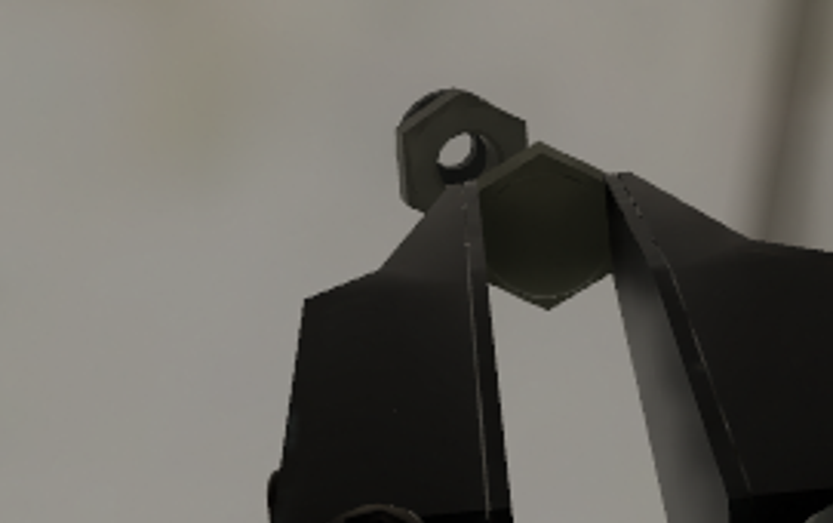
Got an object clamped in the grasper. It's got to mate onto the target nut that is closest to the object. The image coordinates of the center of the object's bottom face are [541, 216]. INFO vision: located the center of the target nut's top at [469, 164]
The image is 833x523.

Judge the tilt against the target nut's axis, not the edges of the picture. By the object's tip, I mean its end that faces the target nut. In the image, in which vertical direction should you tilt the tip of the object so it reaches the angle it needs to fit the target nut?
Down

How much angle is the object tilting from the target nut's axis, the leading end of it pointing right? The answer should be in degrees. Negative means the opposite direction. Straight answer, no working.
9.9

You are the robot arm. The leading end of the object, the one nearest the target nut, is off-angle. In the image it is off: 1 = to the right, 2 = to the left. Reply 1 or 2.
1
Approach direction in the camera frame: [-0.17, -0.11, 0.98]

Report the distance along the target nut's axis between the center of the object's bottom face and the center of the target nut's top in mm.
Can't tell exactly when looking along the axis: probably 17 to 35 mm. A look from the side would help.
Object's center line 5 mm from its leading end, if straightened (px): [556, 226]
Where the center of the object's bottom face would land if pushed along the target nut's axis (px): [469, 166]
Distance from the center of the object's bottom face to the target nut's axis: 0 mm
